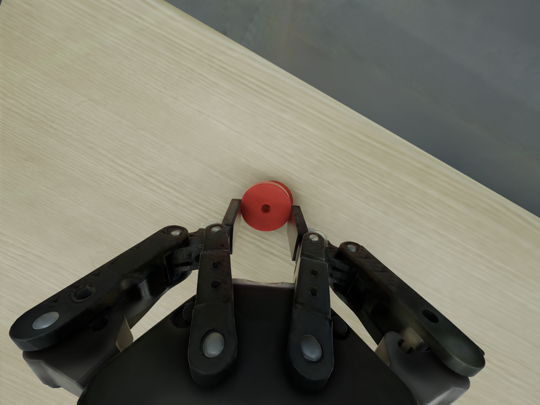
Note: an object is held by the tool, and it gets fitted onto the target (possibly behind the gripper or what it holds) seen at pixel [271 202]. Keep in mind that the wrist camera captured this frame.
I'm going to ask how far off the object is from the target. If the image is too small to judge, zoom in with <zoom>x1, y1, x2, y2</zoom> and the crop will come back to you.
<zoom>220, 150, 320, 250</zoom>
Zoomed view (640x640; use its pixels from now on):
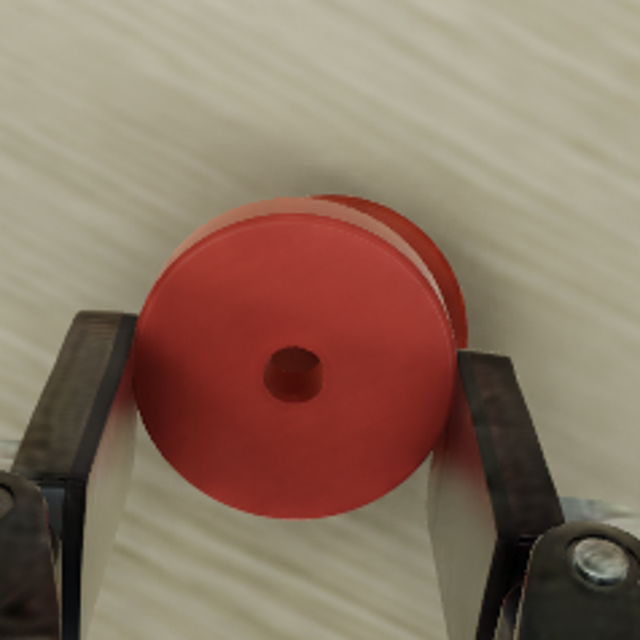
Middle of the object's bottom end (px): (295, 346)
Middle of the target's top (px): (329, 335)
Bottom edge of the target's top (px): (329, 473)
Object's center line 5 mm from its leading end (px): (295, 361)
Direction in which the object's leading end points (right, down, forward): [0.00, -0.31, 0.95]
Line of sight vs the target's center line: 7 degrees

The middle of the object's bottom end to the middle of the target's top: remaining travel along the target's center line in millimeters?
Unclear when looking along the axis: probably 6 to 23 mm. A side view would settle it.
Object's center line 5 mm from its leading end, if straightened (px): (293, 352)
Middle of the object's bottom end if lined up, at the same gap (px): (325, 351)
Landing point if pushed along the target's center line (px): (302, 331)

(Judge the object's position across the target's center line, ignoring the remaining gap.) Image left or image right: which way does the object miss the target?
Image left

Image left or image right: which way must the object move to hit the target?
Image right

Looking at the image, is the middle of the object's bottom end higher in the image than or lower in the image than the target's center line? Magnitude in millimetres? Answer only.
0.5 mm higher

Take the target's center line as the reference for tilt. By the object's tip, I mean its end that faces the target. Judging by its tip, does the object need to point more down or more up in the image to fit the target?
down
